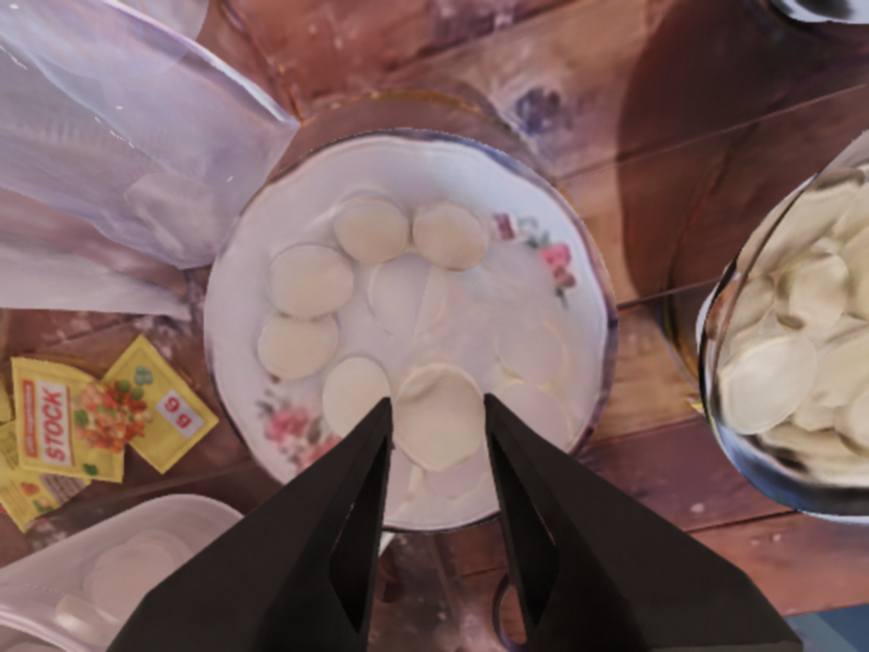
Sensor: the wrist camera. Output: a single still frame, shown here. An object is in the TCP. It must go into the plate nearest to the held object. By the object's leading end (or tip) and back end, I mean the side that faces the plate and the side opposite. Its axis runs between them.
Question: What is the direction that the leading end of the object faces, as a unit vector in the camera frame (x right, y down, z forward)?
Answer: [0.06, -0.46, 0.89]
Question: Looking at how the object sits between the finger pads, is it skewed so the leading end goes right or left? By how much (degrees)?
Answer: Can't tell exactly from this view: probably between 5° left and 30° right. A closer look or another angle would help.
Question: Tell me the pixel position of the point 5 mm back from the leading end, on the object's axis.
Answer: [438, 427]
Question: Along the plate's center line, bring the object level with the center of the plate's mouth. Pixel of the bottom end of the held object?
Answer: [440, 392]
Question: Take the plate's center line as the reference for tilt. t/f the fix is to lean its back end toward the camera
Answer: true
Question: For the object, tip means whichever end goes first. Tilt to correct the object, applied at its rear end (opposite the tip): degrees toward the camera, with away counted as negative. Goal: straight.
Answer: 19°
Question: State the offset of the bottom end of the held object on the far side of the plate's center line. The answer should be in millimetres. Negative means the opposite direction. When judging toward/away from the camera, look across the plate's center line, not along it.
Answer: 10
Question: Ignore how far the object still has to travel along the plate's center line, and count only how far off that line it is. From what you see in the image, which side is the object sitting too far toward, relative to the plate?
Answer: The right
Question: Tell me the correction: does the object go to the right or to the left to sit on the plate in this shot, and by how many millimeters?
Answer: To the left, 23 millimeters
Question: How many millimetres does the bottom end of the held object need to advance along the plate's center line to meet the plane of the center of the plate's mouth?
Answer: Unclear from this far: probably 17 to 33 mm. A closer look would help.
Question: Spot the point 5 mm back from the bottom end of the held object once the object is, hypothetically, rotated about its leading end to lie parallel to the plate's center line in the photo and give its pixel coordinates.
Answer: [438, 424]
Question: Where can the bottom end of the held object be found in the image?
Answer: [438, 418]
